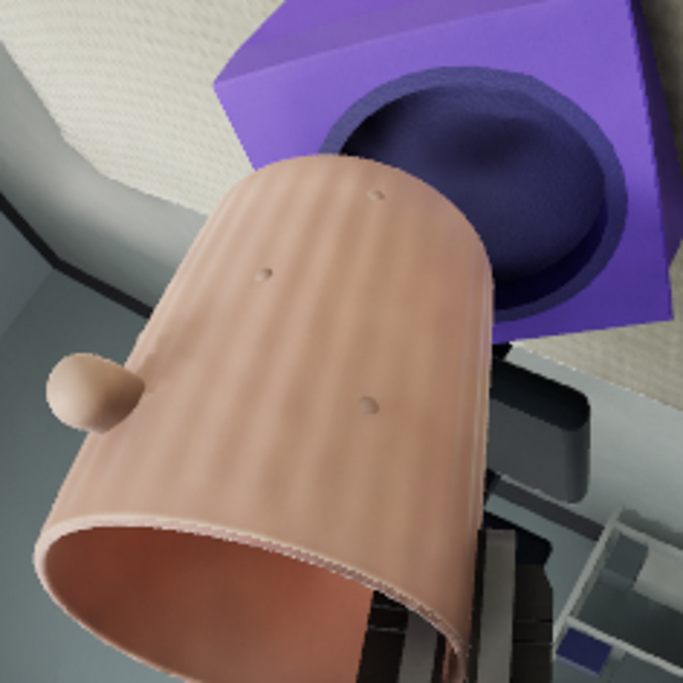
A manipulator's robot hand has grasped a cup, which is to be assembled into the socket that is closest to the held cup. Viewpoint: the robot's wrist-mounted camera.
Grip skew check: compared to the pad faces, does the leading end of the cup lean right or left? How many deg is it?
0 deg

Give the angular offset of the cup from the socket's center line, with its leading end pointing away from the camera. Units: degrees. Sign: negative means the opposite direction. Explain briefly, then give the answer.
If it were straight, the cup would be seen about 43° from end-on
It's seen about 42° from end-on
Its tail end leans 43 - 42 = 1° towards the camera, so its leading end points away from the camera
So: 1
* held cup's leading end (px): (345, 277)
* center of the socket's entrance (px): (467, 209)
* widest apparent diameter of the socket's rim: 282 px
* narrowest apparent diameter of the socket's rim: 226 px
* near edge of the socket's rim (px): (497, 85)
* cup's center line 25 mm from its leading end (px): (324, 348)
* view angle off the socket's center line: 36 deg
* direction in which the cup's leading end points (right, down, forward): [0.13, -0.69, 0.71]
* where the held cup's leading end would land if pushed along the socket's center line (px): (367, 198)
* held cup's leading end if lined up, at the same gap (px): (458, 290)
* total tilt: 1 deg
